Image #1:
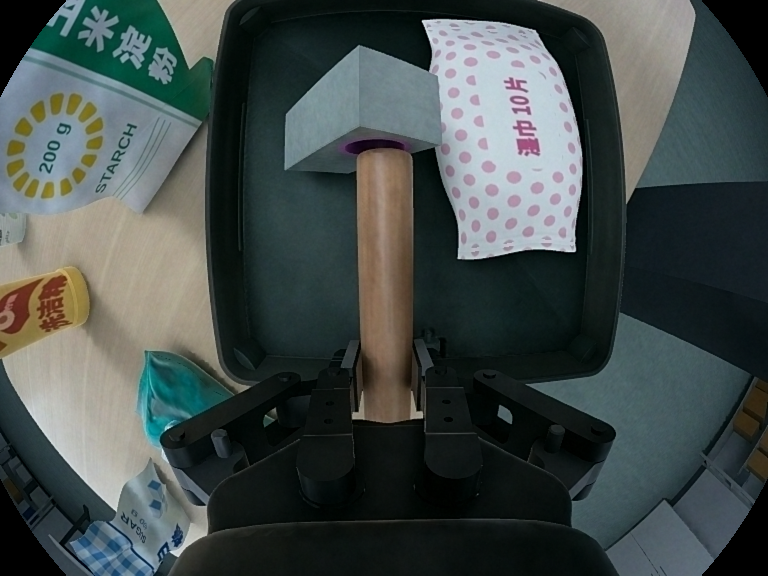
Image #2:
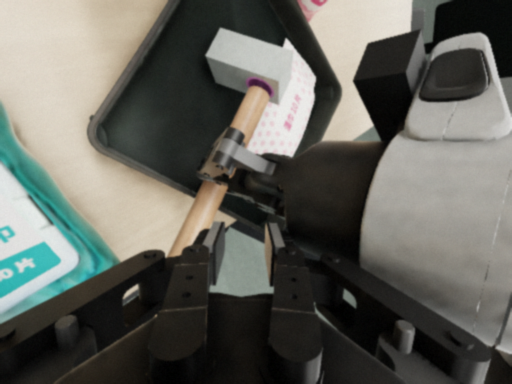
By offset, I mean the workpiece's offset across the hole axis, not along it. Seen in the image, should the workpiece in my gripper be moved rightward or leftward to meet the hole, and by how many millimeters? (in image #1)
Leftward, 4.2 mm

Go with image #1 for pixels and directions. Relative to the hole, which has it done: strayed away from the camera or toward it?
away

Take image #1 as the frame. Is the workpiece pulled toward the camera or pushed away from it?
pushed

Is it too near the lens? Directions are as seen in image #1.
No
